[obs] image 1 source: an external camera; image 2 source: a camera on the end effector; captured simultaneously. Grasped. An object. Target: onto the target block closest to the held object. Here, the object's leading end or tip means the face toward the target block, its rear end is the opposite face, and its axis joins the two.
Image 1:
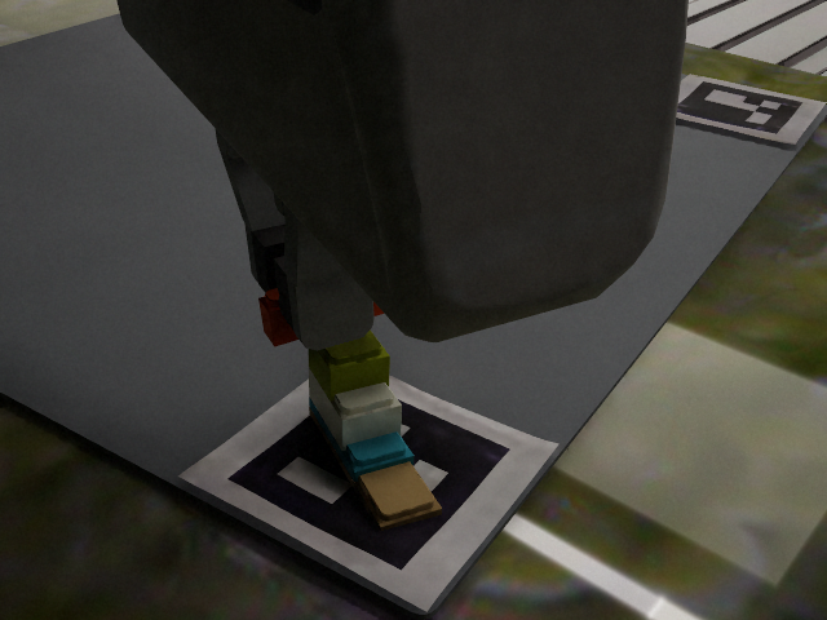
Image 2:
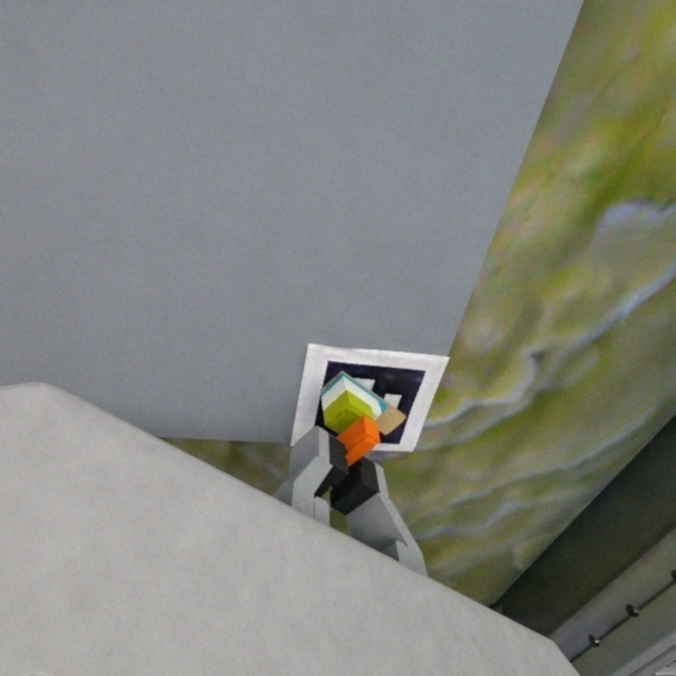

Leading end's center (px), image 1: [331, 320]
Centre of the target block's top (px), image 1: [348, 339]
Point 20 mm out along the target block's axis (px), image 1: [348, 269]
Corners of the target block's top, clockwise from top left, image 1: [312, 330], [363, 319], [385, 348], [332, 360]
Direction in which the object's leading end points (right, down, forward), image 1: [0.06, 0.85, 0.52]
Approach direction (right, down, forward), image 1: [-0.04, 0.85, 0.53]
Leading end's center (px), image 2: [344, 440]
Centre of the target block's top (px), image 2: [350, 425]
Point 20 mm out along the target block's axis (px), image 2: [358, 461]
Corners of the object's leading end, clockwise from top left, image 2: [313, 455], [363, 414], [377, 423], [326, 463]
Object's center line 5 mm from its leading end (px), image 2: [344, 449]
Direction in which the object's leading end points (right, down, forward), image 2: [-0.02, -0.51, 0.86]
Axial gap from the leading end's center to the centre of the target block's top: 6 mm
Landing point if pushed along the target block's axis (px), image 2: [342, 430]
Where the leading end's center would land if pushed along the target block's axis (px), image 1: [331, 340]
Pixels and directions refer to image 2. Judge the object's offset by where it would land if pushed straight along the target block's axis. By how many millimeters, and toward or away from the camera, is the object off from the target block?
2 mm away from the camera.
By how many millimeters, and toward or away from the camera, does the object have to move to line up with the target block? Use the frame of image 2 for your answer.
2 mm toward the camera.
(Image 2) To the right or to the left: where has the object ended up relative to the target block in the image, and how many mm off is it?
To the left, 4 mm
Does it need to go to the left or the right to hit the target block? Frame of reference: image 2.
right
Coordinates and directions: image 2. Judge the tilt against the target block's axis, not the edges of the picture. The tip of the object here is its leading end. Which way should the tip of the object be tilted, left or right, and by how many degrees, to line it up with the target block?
Left, 6 degrees
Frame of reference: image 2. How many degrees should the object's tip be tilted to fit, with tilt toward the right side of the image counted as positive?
-6°
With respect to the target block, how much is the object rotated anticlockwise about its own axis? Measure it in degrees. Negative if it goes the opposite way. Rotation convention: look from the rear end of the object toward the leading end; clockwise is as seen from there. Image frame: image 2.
1
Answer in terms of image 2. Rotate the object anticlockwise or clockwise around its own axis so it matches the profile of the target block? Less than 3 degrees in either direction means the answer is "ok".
ok
